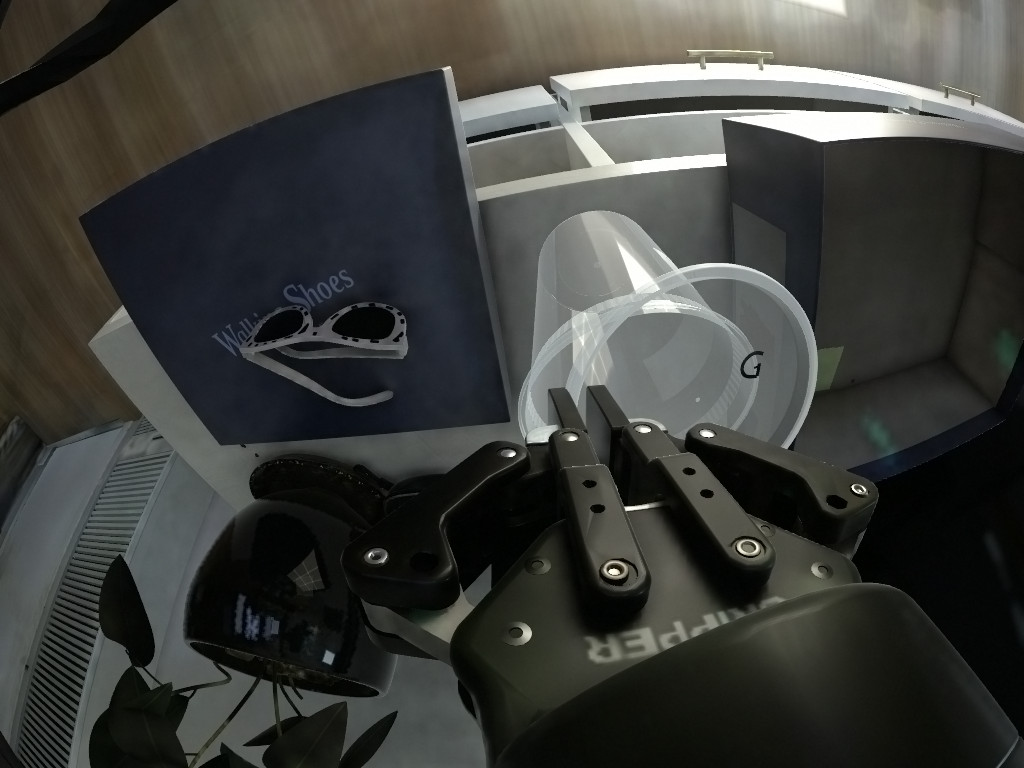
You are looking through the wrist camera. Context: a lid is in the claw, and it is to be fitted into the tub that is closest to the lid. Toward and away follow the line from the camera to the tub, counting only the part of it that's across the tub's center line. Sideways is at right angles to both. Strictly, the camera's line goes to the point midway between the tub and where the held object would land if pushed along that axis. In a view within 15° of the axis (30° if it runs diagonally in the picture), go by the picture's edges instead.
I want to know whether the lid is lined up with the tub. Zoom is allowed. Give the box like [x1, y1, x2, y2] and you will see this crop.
[450, 80, 950, 580]
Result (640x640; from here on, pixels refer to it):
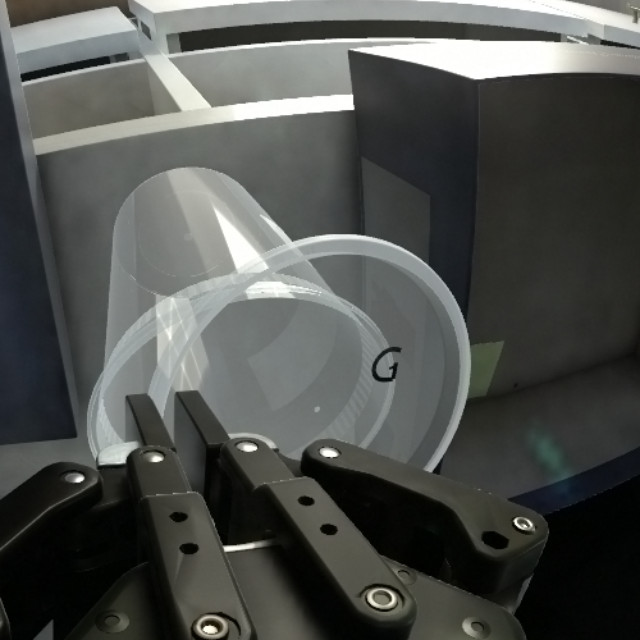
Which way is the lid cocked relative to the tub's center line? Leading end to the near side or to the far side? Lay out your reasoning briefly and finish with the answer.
Leading end at x=316, y=408
10 mm back along its center line: x=329, y=424
If it were straight, that would be at x=325, y=431
The difference has a component of 4.3 px to the near side
At about 1.96 px/mm, that's 4.3 / 1.96 = 2.2 mm
Its rear end leans asin(2.2 / 10) = 13° that way, so its leading end points to the far side
Final answer: Far side
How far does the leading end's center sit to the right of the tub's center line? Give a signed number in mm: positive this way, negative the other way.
24.5
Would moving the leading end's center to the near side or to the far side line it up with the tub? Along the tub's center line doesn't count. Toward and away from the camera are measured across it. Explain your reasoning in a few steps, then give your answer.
Leading end at x=316, y=408, tub at x=247, y=422
Gap along the axis ≈ 16.7 mm
Pushed straight in, it lands at x=301, y=374
Its miss has a component of 26.0 px to the near side
Scale that way ≈ 1.89 px/mm
Offset = 26.0 / 1.89 = 13.8 mm
Final answer: Far side
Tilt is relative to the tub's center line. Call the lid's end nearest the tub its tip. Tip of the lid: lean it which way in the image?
Right
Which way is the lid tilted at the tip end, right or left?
Left
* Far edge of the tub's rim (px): x=279, y=498
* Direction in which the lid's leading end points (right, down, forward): [-0.05, -0.46, 0.89]
